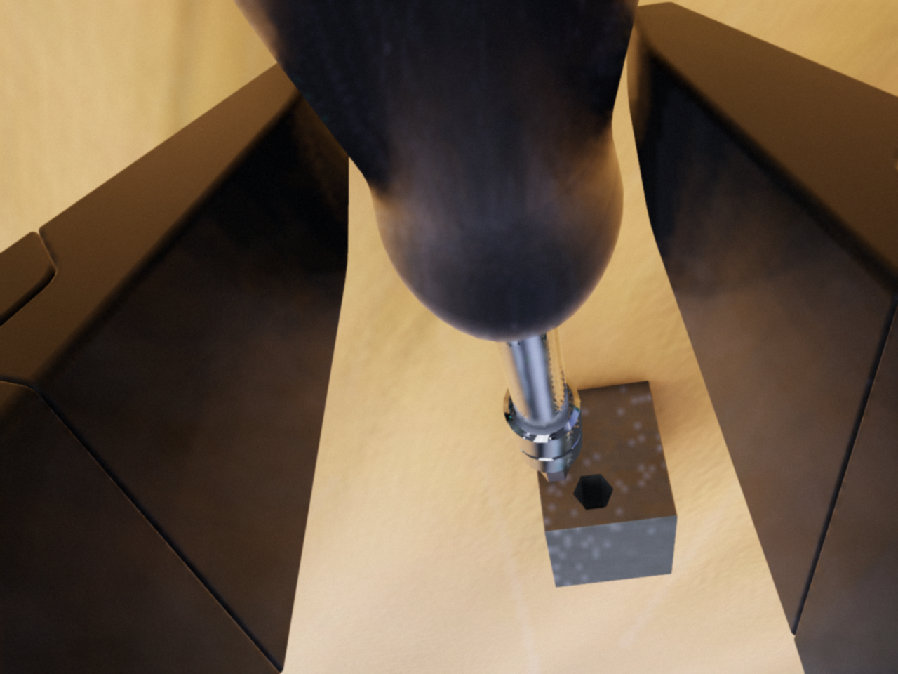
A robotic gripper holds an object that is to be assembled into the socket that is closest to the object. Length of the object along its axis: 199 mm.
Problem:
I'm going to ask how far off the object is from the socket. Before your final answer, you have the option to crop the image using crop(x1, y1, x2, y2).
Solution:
crop(470, 360, 650, 540)
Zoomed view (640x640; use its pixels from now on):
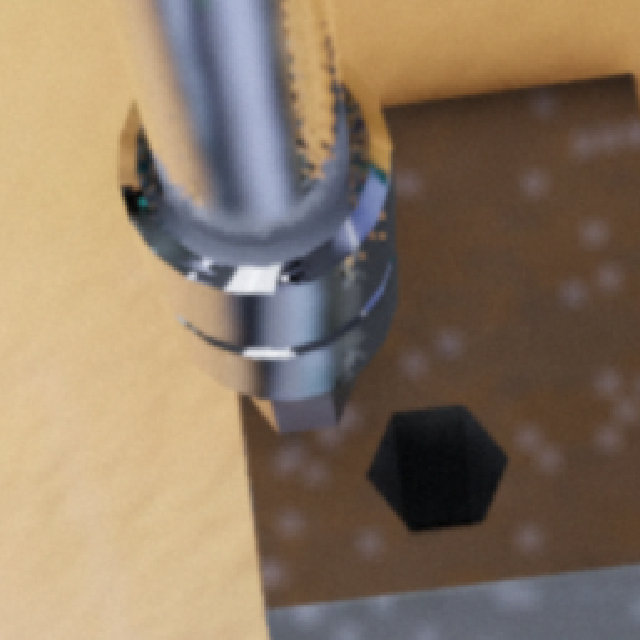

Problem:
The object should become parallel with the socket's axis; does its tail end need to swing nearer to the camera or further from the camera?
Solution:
Further

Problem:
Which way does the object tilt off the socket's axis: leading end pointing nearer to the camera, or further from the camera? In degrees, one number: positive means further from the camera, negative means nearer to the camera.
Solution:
12

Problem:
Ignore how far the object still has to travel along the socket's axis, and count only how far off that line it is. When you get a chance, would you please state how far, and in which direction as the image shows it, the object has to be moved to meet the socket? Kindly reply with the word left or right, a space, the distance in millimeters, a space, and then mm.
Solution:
right 7.7 mm

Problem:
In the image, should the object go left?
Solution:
No

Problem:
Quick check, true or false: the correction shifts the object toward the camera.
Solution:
False

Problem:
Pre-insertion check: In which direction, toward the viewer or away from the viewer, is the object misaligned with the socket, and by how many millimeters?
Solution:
Toward the viewer, 0.8 mm

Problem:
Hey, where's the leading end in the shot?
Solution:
[301, 384]

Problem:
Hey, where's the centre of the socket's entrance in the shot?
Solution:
[437, 467]

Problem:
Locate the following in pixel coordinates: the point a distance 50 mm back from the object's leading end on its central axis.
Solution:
[248, 135]

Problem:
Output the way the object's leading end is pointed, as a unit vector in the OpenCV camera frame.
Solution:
[0.15, 0.36, 0.92]

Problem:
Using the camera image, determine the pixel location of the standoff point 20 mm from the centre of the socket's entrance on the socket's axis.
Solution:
[426, 331]

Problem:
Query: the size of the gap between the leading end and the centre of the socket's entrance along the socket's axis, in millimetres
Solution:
16.2 mm

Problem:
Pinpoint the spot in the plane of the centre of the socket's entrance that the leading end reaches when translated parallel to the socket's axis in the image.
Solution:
[318, 491]

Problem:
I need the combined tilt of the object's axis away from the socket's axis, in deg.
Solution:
12°
